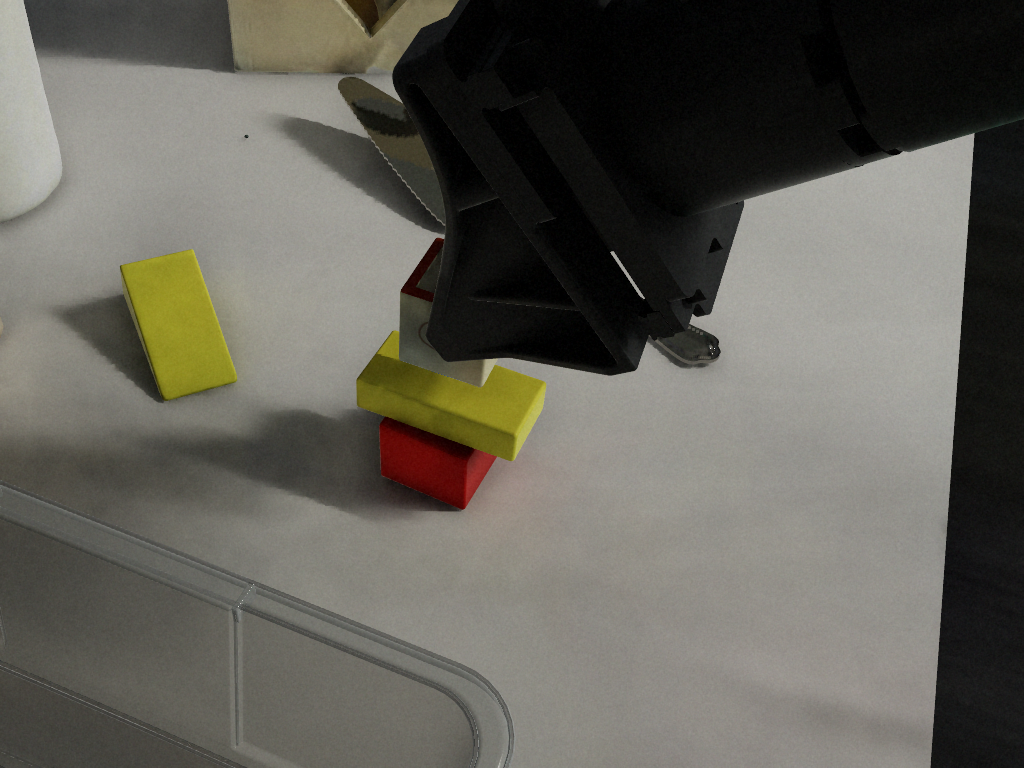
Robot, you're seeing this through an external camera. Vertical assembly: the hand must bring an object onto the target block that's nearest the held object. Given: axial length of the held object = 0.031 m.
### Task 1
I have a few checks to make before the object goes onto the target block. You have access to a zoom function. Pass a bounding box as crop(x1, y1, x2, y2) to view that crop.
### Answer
crop(280, 220, 670, 610)
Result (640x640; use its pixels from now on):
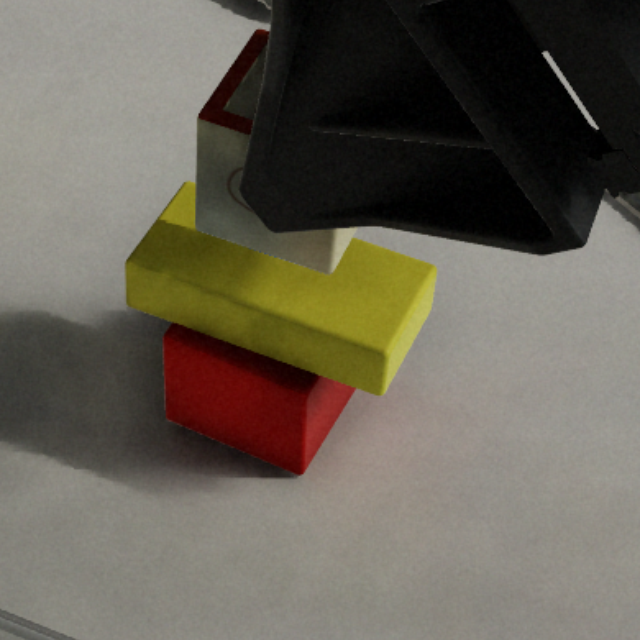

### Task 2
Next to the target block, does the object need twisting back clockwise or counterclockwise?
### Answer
clockwise

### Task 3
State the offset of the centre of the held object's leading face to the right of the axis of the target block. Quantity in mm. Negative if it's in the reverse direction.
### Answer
1

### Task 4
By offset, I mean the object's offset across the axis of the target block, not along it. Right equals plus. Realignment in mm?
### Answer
-1 mm

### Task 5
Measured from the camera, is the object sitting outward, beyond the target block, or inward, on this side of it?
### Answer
Inward

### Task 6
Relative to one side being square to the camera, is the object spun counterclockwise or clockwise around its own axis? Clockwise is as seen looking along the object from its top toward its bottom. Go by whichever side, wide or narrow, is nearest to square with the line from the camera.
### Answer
clockwise

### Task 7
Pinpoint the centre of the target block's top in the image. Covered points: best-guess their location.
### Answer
(283, 262)

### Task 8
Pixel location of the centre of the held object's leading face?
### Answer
(290, 207)

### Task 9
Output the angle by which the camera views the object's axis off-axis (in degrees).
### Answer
46

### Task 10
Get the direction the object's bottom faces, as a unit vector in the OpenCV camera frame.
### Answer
[-0.10, 0.69, 0.72]

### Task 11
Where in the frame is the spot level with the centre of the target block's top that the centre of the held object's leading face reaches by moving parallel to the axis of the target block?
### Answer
(286, 271)
